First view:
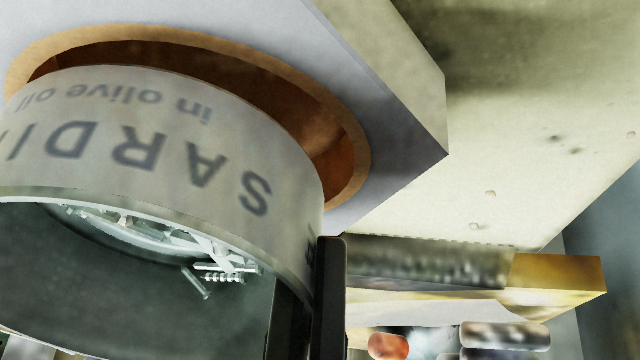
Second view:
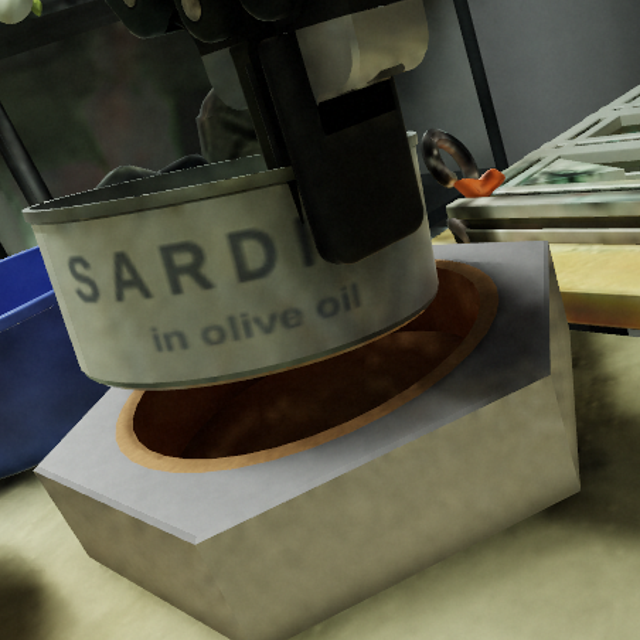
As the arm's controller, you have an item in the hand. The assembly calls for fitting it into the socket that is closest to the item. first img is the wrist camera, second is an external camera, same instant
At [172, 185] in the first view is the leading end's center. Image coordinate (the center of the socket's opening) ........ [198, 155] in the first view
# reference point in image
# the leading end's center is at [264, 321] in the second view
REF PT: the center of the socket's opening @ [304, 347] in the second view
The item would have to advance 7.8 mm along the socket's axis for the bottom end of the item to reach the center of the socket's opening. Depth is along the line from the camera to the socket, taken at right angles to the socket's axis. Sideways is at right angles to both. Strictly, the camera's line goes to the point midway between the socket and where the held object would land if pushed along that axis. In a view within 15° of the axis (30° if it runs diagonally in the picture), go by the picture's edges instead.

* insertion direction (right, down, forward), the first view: [0.08, -0.88, 0.47]
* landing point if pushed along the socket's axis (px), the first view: [178, 160]
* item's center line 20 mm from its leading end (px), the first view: [149, 251]
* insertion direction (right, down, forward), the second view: [0.32, 0.85, 0.43]
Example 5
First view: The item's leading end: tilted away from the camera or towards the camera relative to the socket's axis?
away
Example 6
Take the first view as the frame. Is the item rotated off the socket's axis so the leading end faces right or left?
right
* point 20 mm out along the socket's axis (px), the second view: [271, 268]
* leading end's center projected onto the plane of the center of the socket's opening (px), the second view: [277, 351]
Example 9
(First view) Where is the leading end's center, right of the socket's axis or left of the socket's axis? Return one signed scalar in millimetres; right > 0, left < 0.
-4.8
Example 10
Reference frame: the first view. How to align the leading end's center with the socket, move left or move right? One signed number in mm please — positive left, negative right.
-4.8
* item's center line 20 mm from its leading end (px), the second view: [243, 236]
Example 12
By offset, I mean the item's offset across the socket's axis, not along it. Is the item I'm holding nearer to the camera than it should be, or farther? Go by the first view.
It's farther than it should be.
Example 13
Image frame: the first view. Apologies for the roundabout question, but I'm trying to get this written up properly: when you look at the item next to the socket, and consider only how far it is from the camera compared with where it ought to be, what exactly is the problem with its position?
It's too far from the camera
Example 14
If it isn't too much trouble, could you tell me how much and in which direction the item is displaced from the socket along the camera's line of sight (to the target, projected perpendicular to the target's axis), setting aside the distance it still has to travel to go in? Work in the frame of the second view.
4.2 mm away from the camera
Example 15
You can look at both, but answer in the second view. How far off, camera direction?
4.2 mm too far from the camera.
